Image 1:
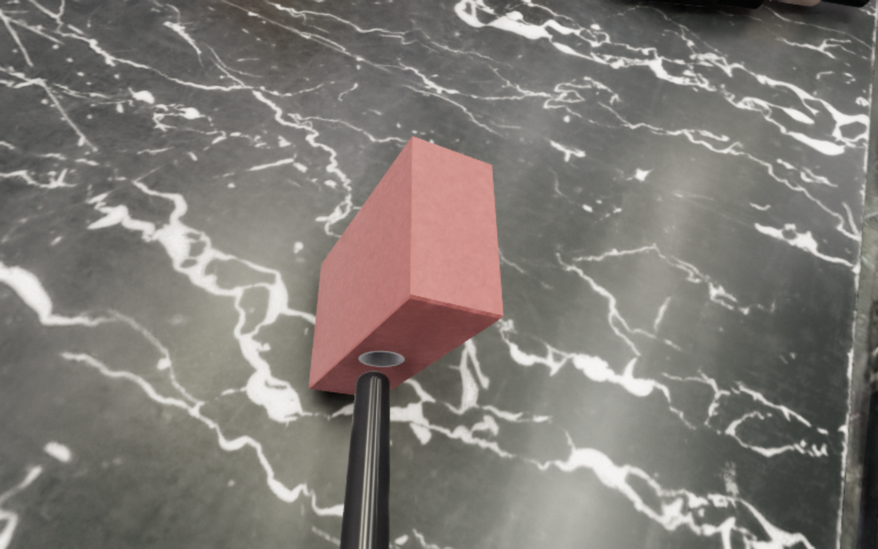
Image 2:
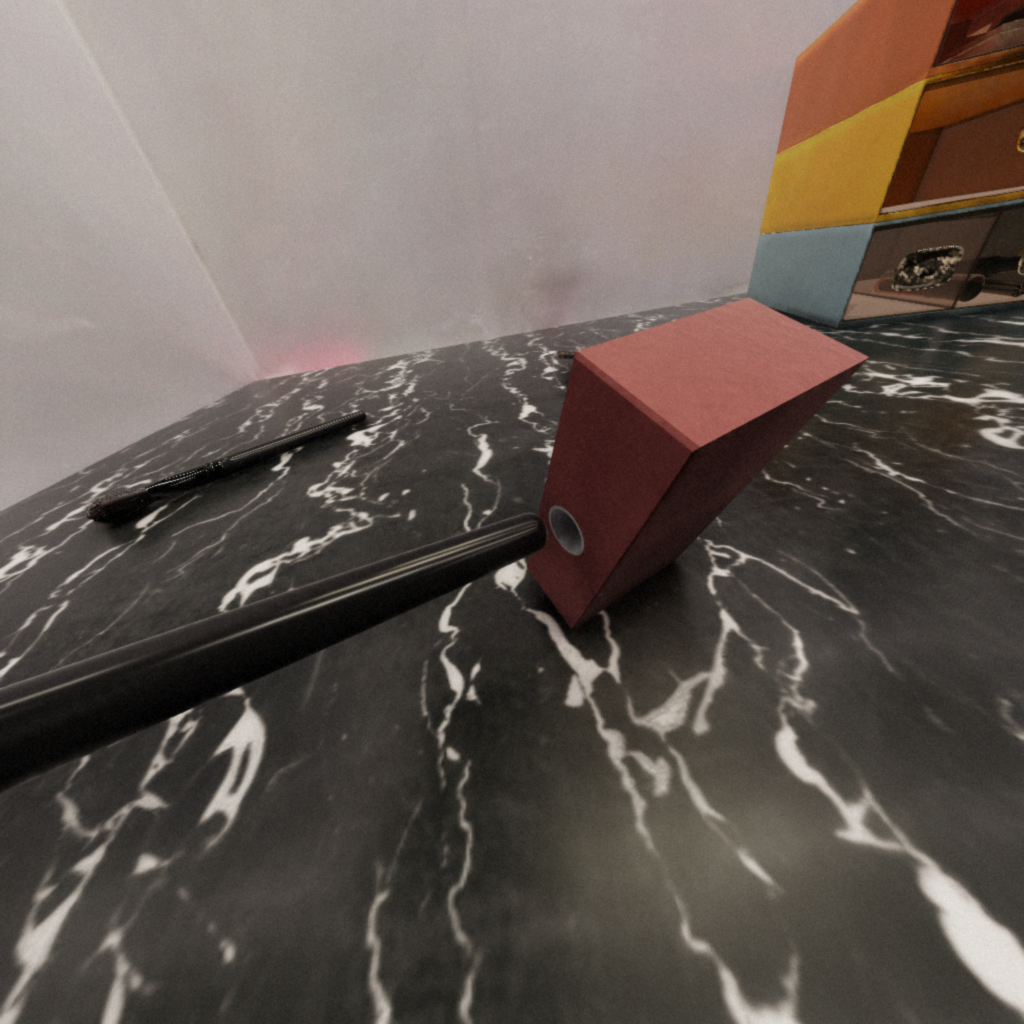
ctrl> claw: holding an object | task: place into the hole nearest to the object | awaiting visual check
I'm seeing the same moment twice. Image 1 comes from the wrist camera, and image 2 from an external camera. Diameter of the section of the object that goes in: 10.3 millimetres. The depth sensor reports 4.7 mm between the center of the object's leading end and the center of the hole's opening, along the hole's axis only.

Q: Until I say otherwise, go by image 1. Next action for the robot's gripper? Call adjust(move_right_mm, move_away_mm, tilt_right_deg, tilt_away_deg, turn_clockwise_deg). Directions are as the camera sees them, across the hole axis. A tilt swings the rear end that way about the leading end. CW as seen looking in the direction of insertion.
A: adjust(2.0, 2.3, 0, 7, 0)
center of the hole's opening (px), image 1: [381, 359]
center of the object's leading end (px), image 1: [373, 372]
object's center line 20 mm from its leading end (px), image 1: [370, 447]
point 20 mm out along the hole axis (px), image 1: [378, 433]
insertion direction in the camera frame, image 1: [-0.01, -0.88, 0.48]
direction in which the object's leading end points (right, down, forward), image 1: [-0.03, -0.81, 0.59]
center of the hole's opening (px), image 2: [565, 530]
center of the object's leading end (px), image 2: [543, 527]
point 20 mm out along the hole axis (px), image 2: [490, 571]
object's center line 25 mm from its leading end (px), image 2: [438, 569]
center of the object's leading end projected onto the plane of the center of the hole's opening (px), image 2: [559, 518]
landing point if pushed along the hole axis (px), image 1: [374, 356]
